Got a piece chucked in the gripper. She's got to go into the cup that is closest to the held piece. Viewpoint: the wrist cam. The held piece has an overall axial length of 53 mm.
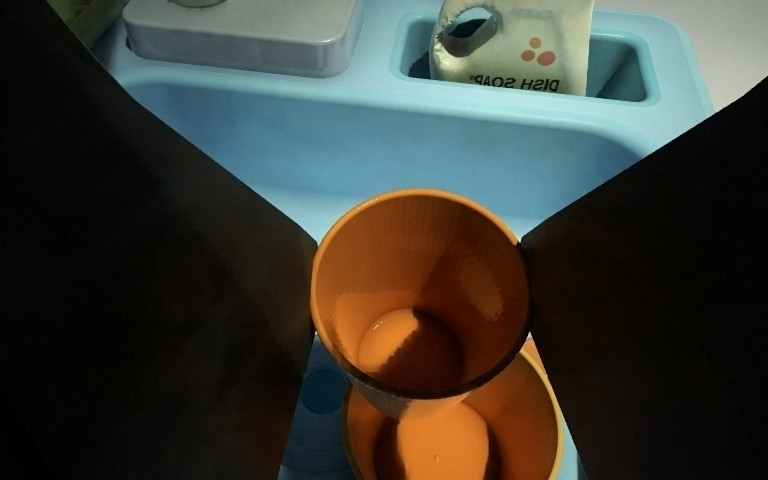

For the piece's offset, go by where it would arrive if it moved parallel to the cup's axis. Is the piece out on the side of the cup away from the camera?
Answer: Yes
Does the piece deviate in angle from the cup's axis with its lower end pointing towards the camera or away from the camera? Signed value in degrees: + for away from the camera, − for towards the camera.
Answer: 8
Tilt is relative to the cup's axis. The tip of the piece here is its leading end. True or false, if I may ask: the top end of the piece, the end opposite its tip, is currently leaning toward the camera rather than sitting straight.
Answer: True
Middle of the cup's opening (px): [451, 415]
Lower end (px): [410, 362]
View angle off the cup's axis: 20°
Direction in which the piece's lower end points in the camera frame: [0.00, 0.47, 0.88]
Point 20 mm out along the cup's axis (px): [461, 386]
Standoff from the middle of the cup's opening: 7.0 mm
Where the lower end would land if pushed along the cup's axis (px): [408, 372]
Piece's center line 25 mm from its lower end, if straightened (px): [416, 317]
